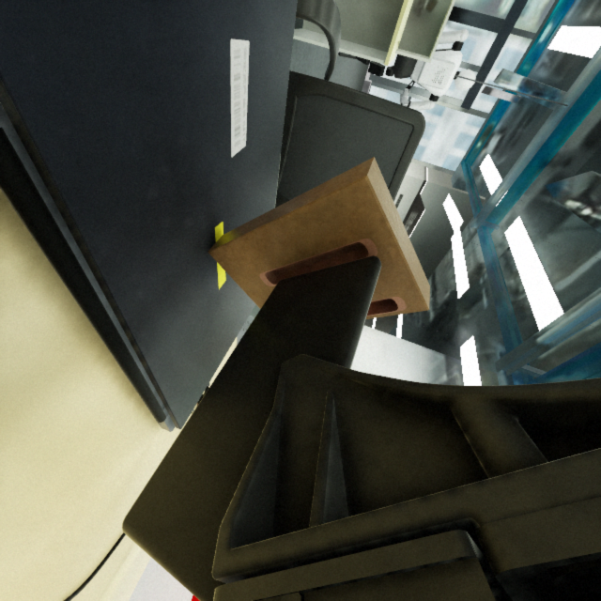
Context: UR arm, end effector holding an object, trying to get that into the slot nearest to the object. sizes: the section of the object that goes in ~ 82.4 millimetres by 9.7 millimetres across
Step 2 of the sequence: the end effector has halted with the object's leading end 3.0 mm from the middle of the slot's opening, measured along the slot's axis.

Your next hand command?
Tilt the object's back end 4 degrees to the right, pivoting on its leading end. Move the object 11 mm to the left and 3 mm further from the camera. Then slide it straight in.
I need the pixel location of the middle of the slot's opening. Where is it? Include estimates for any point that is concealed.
(310, 266)
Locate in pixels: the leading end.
(325, 272)
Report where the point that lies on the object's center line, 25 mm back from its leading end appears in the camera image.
(313, 296)
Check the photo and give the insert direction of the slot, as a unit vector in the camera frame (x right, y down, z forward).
[0.32, -0.72, 0.62]
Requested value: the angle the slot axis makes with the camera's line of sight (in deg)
44
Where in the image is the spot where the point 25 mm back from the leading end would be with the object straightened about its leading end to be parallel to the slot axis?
(315, 297)
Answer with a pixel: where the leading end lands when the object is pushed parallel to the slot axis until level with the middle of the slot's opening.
(326, 269)
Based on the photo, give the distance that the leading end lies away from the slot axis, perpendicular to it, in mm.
11
